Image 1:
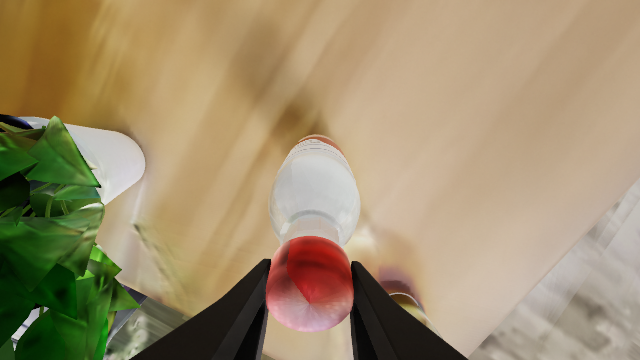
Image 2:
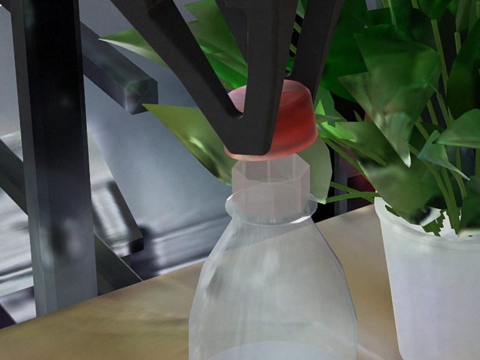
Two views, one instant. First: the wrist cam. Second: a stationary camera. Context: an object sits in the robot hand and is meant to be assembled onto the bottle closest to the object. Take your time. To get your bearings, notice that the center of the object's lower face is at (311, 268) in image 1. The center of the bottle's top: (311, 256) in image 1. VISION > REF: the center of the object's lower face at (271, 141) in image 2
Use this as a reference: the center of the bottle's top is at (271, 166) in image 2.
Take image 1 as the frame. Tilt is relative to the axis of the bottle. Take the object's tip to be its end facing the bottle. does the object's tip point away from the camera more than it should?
no
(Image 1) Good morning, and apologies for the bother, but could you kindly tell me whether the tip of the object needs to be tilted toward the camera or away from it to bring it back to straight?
Away
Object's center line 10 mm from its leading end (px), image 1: (310, 287)
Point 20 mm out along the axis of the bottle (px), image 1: (309, 284)
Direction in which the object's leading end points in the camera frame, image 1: [-0.01, -0.42, 0.91]
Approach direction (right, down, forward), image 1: [0.00, -0.26, 0.97]
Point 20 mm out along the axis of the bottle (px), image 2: (270, 115)
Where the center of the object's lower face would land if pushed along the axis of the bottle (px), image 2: (271, 167)
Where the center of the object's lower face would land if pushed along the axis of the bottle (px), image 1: (311, 255)
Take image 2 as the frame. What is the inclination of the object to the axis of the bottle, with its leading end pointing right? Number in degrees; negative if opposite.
9.2
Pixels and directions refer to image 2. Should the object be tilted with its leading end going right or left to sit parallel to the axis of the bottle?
Left
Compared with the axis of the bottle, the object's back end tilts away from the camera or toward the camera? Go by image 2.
Away
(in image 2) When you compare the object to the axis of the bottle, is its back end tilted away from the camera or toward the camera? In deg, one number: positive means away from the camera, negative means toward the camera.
4.0
